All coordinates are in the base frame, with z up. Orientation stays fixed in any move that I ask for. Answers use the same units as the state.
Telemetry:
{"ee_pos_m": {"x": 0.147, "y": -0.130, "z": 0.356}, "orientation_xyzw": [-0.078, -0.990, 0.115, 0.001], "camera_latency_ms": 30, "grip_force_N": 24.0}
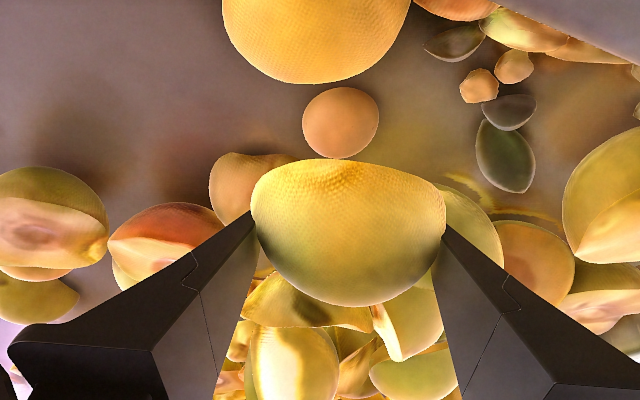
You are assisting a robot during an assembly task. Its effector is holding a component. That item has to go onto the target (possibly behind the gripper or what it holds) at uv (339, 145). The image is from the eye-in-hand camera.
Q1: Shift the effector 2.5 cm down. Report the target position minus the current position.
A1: {"x": 0.000, "y": 0.000, "z": -0.025}
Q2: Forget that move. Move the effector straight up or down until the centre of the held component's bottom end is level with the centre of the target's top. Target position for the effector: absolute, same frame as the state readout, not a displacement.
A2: {"x": 0.147, "y": -0.130, "z": 0.323}
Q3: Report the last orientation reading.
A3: [-0.078, -0.990, 0.115, 0.001]
